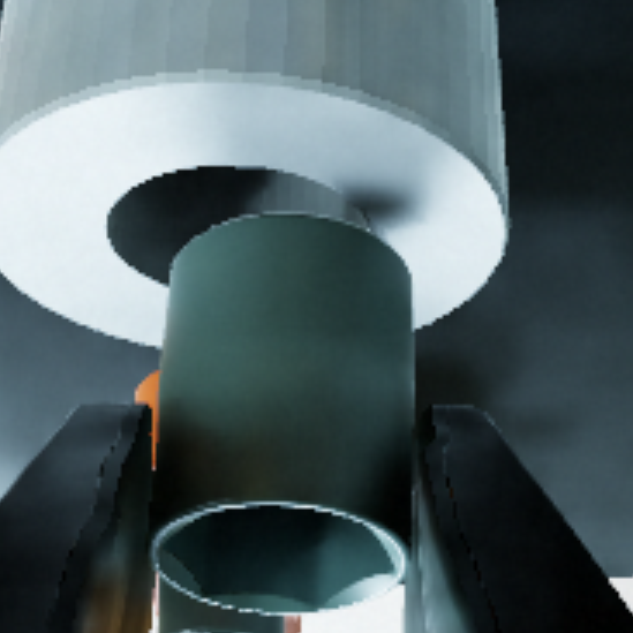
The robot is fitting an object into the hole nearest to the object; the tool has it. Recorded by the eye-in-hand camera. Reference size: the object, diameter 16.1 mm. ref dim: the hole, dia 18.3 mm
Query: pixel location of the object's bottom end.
(291, 277)
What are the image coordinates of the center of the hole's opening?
(237, 236)
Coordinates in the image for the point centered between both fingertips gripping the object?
(279, 501)
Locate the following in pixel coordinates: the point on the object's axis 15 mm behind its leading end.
(281, 494)
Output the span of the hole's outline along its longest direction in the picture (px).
264 px
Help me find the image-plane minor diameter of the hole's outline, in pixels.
135 px
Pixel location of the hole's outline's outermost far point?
(236, 300)
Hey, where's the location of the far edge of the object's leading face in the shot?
(286, 340)
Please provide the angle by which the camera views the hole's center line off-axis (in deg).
60°
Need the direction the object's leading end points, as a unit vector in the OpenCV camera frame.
[0.04, -0.71, 0.71]
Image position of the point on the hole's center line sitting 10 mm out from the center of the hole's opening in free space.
(229, 372)
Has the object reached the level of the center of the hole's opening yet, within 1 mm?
no
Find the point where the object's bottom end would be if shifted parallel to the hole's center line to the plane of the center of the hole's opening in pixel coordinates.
(293, 222)
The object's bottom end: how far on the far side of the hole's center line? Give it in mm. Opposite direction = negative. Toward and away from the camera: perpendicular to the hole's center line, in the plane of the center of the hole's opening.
-2
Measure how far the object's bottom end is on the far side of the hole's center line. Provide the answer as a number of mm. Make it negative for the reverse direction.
-2
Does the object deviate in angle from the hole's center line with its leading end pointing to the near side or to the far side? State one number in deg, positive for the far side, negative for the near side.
4
